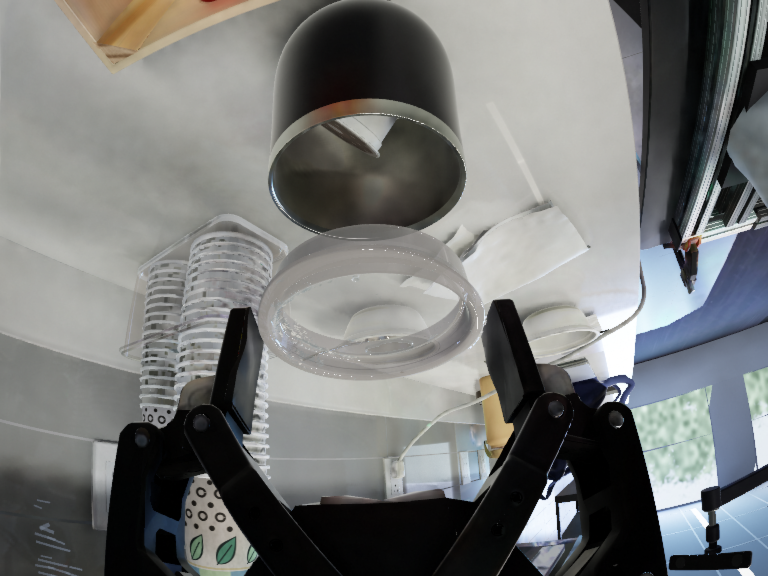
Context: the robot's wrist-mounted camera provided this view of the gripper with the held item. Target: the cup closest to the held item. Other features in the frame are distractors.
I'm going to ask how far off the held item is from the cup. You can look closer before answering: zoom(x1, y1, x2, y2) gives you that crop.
zoom(140, 0, 560, 420)
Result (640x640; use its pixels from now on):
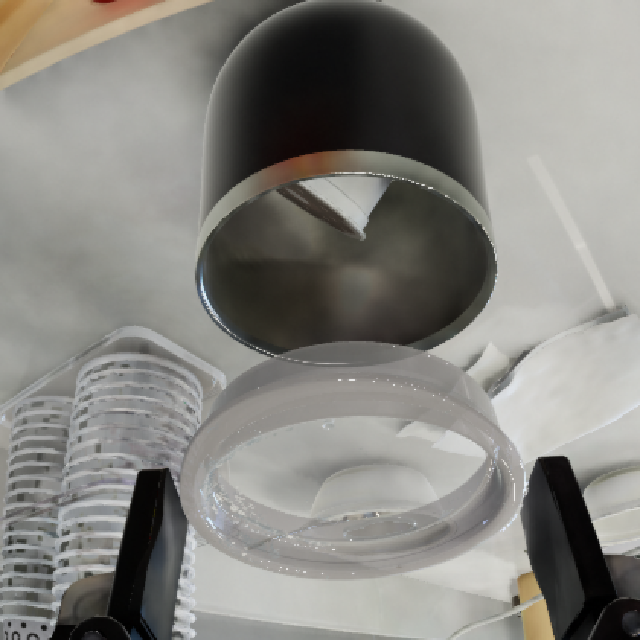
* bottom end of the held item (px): [352, 448]
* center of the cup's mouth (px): [346, 288]
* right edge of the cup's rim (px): [490, 285]
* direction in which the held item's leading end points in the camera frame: [-0.06, -0.79, 0.61]
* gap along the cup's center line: 4.00 cm
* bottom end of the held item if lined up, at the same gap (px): [352, 427]
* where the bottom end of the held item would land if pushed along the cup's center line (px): [347, 315]
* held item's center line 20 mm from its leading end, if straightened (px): [356, 528]

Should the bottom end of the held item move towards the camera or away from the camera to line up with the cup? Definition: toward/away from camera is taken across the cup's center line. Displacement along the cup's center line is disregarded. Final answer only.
towards

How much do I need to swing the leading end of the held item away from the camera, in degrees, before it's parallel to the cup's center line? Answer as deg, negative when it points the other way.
-12

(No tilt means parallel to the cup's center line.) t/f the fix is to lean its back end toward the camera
false
